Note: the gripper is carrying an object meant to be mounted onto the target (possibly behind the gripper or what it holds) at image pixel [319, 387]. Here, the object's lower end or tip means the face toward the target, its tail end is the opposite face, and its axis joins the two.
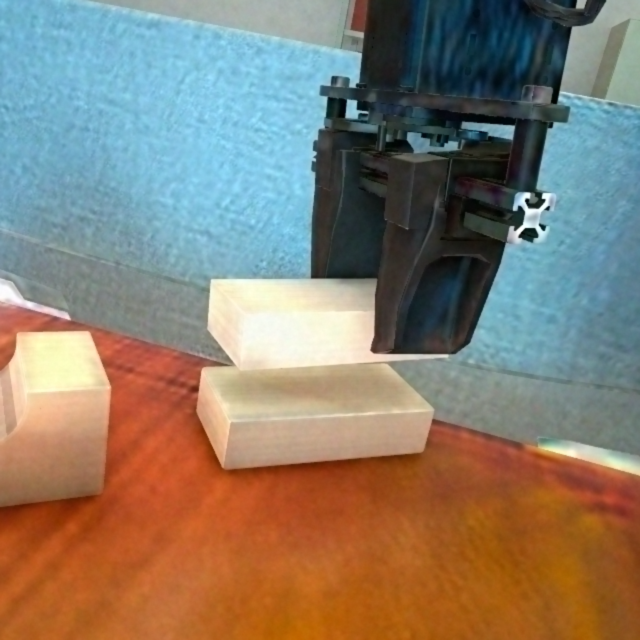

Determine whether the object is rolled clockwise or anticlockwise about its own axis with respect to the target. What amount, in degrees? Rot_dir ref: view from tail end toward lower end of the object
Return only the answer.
1° anticlockwise
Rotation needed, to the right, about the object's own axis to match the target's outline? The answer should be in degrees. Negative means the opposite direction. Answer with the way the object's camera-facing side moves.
-1
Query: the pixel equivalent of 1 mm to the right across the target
3.5
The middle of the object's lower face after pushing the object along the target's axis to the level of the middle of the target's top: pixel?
(319, 387)
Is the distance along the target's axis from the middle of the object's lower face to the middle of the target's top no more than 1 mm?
No
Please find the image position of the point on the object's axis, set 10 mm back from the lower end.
(332, 309)
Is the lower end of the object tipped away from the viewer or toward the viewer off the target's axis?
Toward
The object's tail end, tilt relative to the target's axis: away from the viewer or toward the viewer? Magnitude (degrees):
2° away
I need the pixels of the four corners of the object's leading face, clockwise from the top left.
(206, 329), (395, 322), (449, 357), (240, 371)
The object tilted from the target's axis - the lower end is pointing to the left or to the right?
Right
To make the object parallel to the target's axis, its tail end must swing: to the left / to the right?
Right
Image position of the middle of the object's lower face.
(328, 343)
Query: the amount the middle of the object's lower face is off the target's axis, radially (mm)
0.1
